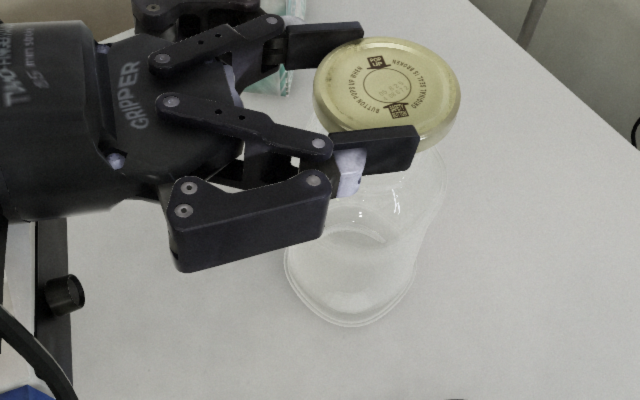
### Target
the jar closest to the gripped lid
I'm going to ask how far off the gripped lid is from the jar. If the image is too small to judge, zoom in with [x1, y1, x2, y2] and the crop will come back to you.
[250, 0, 520, 270]
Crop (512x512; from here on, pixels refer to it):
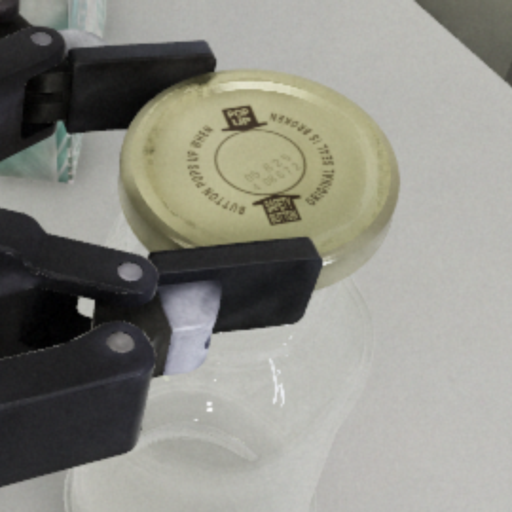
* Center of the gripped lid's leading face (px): [255, 190]
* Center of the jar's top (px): [231, 237]
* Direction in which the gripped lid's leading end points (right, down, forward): [-0.03, 0.56, 0.83]
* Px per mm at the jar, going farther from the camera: 3.2
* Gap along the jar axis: 11.2 mm
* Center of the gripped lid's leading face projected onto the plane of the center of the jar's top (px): [250, 219]
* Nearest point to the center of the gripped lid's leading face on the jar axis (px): [236, 208]
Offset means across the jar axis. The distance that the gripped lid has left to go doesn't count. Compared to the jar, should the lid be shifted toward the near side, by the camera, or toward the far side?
Toward the near side, 6.7 mm.
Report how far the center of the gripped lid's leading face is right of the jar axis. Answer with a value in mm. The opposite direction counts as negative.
3.8
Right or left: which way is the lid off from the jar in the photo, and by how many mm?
Right, 3.8 mm
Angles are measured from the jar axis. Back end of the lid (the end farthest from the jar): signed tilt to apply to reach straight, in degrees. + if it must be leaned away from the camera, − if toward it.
-3°
